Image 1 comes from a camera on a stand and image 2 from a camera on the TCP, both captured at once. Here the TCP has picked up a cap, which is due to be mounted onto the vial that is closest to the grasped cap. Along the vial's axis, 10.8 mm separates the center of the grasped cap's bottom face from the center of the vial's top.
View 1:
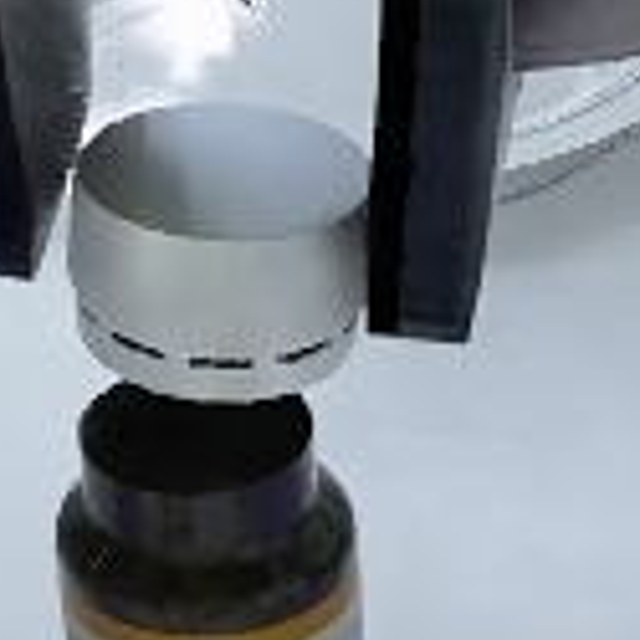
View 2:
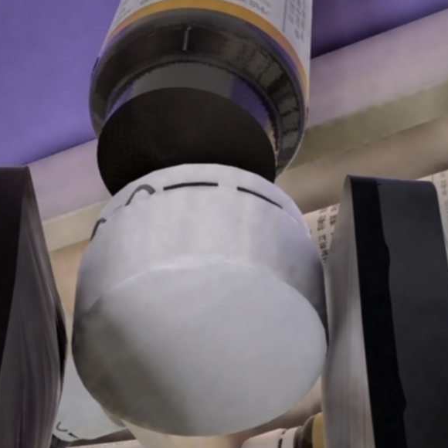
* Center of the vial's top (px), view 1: (193, 425)
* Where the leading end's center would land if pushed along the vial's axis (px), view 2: (213, 184)
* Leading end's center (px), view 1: (215, 323)
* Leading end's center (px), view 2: (202, 251)
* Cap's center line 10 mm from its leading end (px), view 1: (220, 207)
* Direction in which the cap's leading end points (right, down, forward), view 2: [-0.09, -0.61, 0.79]
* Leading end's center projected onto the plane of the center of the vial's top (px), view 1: (225, 443)
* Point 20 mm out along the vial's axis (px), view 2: (157, 299)
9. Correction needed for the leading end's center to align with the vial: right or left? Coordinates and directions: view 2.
Left
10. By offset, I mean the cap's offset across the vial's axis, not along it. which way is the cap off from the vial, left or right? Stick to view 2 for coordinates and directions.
right
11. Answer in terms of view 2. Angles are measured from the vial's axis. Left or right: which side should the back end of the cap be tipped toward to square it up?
Left
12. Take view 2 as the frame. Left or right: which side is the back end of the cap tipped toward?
Right
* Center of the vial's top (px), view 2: (186, 165)
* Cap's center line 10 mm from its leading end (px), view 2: (202, 327)
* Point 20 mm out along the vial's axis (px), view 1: (173, 200)
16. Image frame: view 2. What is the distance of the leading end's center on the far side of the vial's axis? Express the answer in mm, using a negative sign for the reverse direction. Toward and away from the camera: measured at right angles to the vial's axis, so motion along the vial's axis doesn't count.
2
